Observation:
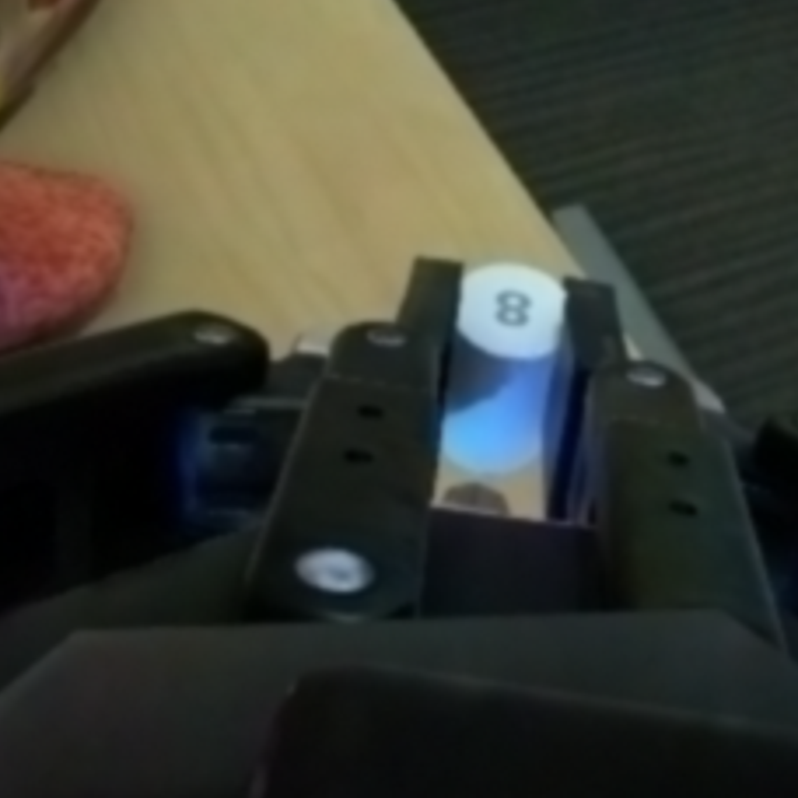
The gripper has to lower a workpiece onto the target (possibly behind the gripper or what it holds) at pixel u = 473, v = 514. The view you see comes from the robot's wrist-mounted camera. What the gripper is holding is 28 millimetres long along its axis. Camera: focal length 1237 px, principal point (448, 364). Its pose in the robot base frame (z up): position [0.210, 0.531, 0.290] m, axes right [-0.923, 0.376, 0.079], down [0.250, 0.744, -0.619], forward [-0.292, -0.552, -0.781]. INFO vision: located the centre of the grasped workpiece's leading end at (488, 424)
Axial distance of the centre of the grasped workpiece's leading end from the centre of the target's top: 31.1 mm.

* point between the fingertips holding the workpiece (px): (504, 329)
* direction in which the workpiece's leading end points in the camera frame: [-0.09, 0.61, 0.79]
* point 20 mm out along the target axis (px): (485, 449)
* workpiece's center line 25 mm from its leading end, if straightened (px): (507, 318)
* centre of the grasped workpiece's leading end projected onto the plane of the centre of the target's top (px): (469, 528)

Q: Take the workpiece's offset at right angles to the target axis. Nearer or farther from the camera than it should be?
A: nearer

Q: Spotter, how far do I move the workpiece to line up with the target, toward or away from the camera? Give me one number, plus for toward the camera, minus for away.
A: -3.0 mm

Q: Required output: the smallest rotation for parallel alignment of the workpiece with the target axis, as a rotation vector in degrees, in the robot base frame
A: [1, 0, 0]

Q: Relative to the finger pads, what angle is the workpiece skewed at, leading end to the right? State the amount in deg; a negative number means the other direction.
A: 0

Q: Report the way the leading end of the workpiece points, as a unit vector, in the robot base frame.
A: [0.01, -0.02, -1.00]

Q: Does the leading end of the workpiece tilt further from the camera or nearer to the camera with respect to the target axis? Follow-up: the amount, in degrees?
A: further, 1°
